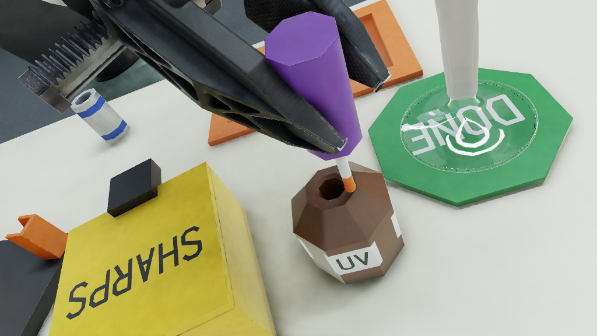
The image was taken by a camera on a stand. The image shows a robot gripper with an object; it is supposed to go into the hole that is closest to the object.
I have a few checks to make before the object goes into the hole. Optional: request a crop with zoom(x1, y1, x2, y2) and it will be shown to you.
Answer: zoom(280, 120, 420, 260)
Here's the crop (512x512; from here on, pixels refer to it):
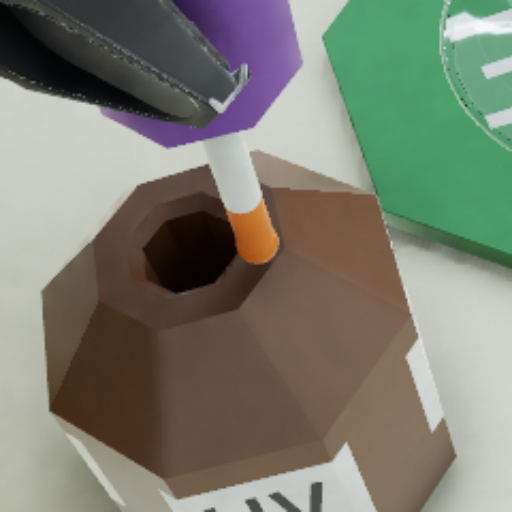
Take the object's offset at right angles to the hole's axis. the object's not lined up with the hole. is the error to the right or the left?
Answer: to the right
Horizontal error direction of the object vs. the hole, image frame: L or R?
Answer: R
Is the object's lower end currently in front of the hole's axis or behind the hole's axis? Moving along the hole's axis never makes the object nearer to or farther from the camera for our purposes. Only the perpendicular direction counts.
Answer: in front
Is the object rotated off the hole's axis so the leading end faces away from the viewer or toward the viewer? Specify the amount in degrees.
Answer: away, 9°
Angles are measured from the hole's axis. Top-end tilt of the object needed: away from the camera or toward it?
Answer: The top end needs tilting 9° away from the camera.
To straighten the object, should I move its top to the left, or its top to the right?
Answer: Top to the left
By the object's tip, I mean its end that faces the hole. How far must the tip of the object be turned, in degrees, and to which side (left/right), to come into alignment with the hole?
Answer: 2 degrees, right
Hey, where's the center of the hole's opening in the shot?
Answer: (185, 243)
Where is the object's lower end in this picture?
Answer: (260, 252)
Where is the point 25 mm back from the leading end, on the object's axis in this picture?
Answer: (218, 127)
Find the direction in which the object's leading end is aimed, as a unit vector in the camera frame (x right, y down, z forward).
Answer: [0.27, 0.52, 0.81]
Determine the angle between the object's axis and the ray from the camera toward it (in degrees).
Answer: 30°
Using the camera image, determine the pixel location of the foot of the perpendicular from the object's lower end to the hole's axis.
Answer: (180, 233)
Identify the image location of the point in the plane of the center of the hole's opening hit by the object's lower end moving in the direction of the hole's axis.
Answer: (265, 263)
